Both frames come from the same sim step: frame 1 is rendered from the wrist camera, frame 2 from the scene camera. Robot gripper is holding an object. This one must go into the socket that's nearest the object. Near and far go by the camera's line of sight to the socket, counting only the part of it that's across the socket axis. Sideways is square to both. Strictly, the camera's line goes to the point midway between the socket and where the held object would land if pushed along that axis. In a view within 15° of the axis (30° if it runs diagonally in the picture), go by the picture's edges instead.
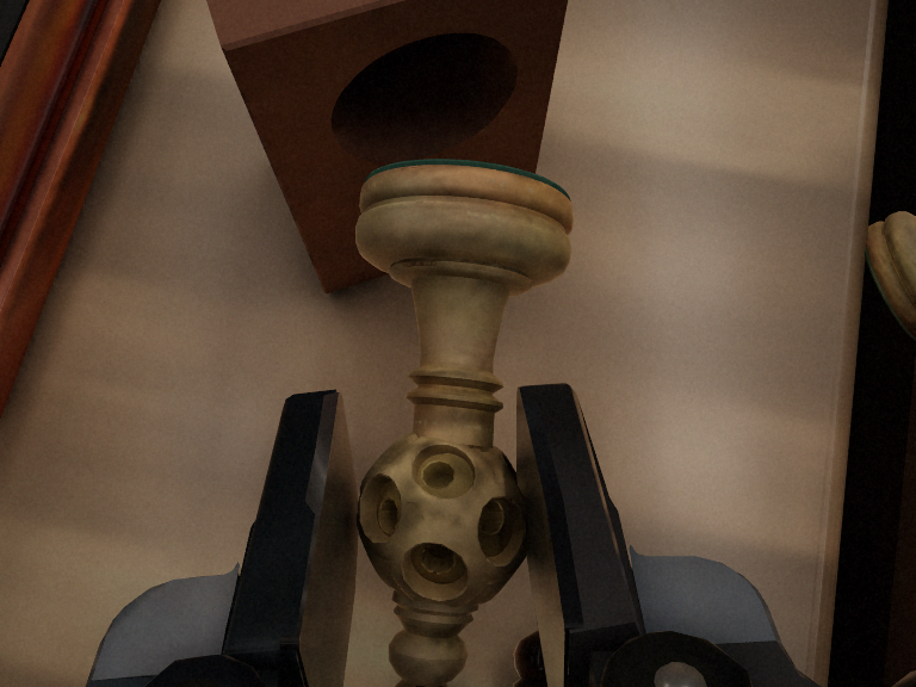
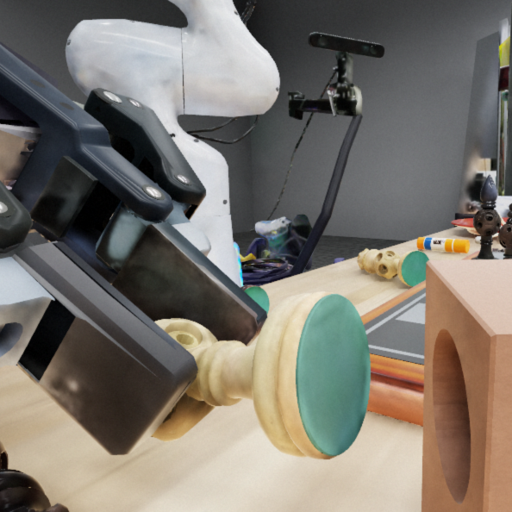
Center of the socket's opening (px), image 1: (424, 104)
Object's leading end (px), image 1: (467, 194)
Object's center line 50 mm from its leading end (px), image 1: (434, 586)
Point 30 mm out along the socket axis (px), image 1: (494, 285)
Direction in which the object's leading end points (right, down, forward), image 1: [0.08, -0.99, 0.12]
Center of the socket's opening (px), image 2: (447, 409)
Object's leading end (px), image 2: (342, 371)
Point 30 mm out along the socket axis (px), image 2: (285, 416)
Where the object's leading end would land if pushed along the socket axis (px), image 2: (448, 367)
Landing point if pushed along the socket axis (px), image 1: (420, 71)
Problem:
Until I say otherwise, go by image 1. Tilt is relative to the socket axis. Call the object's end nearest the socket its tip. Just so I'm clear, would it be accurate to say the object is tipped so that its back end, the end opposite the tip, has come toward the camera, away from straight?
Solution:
No
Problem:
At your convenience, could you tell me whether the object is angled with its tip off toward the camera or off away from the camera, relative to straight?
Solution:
Toward
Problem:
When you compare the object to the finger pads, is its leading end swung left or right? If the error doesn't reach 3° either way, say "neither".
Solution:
Right
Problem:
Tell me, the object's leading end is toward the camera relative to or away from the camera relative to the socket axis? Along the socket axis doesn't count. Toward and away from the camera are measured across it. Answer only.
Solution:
Toward
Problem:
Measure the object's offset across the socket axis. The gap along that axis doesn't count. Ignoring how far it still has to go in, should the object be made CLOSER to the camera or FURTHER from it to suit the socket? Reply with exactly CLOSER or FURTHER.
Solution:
FURTHER
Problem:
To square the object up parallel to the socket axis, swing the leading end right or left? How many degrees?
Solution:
Left, 25°
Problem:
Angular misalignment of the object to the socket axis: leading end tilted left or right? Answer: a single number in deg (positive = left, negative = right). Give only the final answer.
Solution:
-25
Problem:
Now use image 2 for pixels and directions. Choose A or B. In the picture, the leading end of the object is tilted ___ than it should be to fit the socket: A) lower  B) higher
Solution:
A
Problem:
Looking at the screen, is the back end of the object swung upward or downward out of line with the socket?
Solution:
upward
